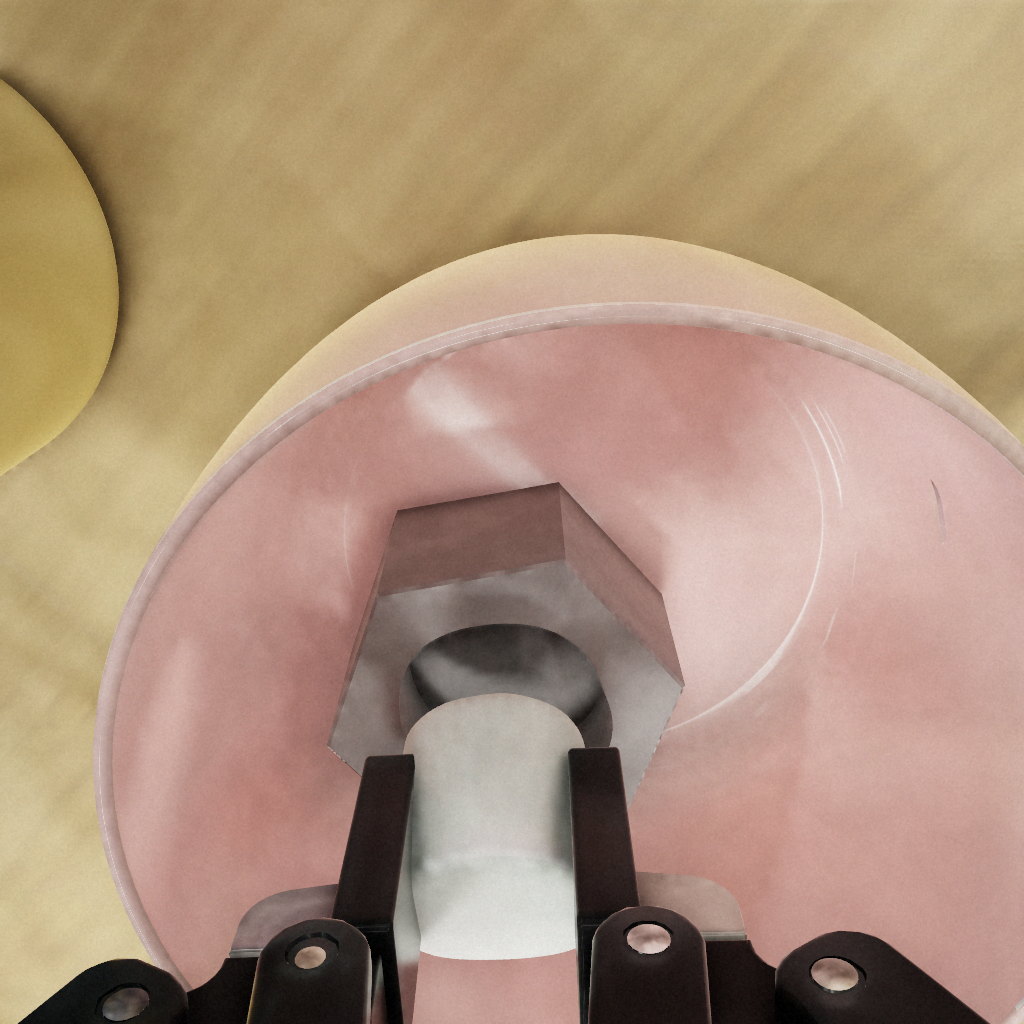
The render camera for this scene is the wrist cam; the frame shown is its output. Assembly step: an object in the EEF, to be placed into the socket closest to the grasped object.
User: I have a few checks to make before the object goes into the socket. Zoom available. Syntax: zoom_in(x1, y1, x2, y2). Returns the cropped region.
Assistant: zoom_in(300, 520, 790, 1010)
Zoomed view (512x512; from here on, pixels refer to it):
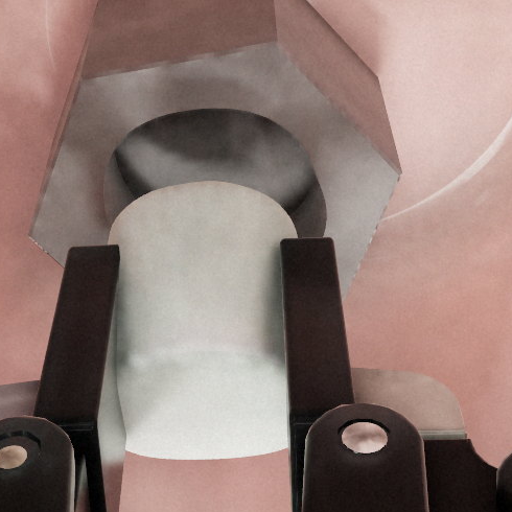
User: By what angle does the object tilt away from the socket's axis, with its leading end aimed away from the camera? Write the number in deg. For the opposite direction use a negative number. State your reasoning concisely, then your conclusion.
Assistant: If it were straight, the object would be seen about 34° from end-on
It's seen about 53° from end-on
Its tail end leans 53 - 34 = 19° away from the camera, so its leading end points towards the camera
Answer: -19
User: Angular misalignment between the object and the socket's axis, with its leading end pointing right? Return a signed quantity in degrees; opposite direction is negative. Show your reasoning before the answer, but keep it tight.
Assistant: Leading end at (205, 235)
20 mm back along its center line: (206, 357)
If it were straight, that would be at (203, 322)
The difference has a component of 3.6 px right
At about 7.56 px/mm, that's 3.6 / 7.56 = 0.5 mm
Its tail end leans asin(0.5 / 20) = 1° that way, so its leading end points left
Answer: -1
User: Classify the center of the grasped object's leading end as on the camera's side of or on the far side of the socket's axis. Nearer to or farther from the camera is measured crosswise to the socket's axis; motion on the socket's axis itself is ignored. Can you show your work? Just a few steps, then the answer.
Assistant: Leading end at (205, 235), socket at (212, 207)
Gap along the axis ≈ 11.6 mm
Pushed straight in, it lands at (207, 193)
Its miss has a component of 13.5 px towards the camera
Scale that way ≈ 5.53 px/mm
Offset = 13.5 / 5.53 = 2.4 mm
Answer: Camera's side
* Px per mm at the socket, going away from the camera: 5.5
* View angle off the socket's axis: 33°
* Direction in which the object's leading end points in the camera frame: [-0.01, -0.66, 0.75]
